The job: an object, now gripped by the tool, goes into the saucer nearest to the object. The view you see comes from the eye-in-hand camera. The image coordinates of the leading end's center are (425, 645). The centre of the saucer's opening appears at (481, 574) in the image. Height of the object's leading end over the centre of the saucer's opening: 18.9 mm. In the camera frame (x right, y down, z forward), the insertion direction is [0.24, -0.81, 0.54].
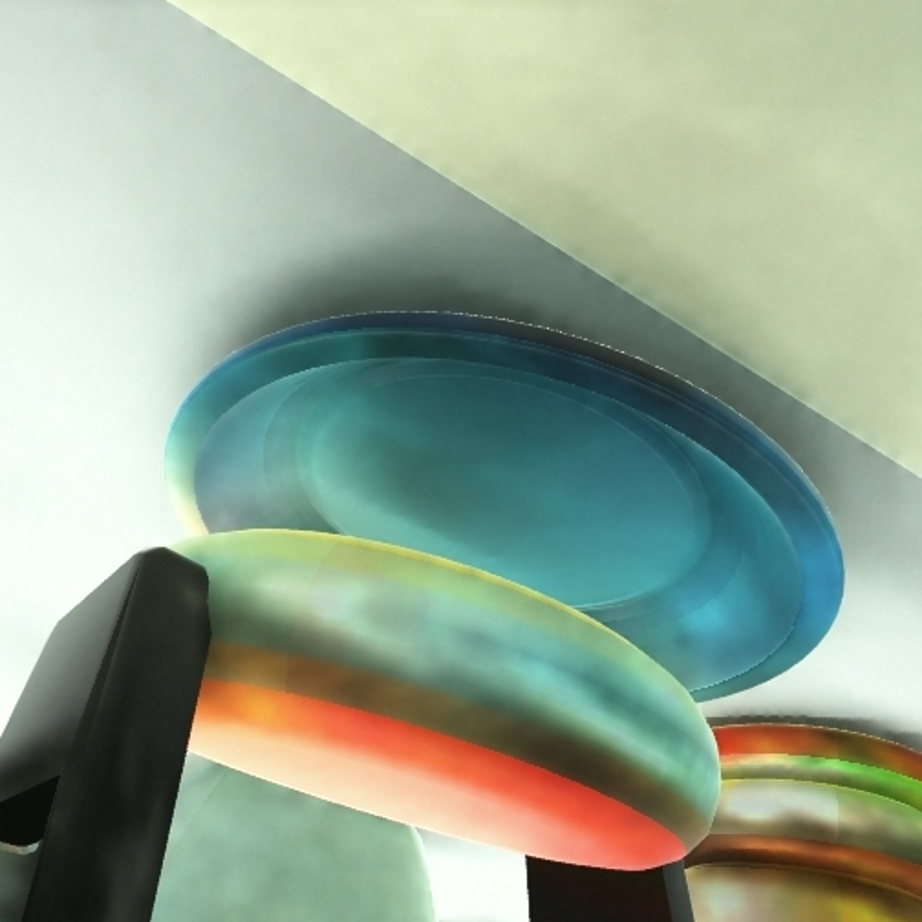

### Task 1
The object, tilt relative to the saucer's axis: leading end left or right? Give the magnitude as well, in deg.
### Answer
right, 1°
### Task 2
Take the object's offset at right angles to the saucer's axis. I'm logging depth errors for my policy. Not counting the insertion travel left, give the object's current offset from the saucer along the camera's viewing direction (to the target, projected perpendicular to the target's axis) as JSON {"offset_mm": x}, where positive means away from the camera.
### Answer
{"offset_mm": -11}
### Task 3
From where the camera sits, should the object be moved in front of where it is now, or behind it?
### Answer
behind
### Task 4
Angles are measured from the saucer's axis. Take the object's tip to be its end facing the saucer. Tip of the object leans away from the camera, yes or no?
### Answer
No
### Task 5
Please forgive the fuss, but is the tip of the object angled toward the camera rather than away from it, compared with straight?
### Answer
Yes
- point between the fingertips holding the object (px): (414, 676)
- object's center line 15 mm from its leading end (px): (394, 761)
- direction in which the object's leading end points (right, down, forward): [0.27, -0.87, 0.41]
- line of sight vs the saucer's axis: 59°
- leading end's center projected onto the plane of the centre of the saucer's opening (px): (454, 526)
